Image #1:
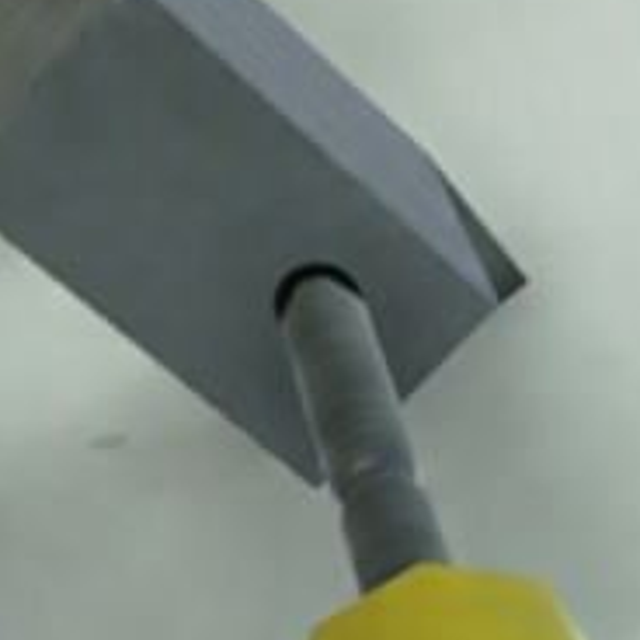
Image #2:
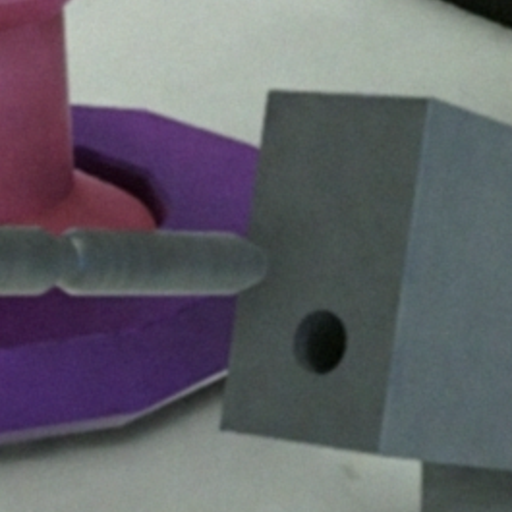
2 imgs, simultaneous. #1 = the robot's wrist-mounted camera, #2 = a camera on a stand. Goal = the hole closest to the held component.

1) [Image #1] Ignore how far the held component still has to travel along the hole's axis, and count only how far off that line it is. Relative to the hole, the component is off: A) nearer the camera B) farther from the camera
A
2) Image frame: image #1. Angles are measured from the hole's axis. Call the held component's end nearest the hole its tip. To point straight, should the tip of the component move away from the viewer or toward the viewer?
away
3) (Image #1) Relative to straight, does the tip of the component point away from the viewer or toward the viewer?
toward
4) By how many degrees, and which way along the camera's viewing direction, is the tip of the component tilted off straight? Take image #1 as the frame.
8.2° toward the camera
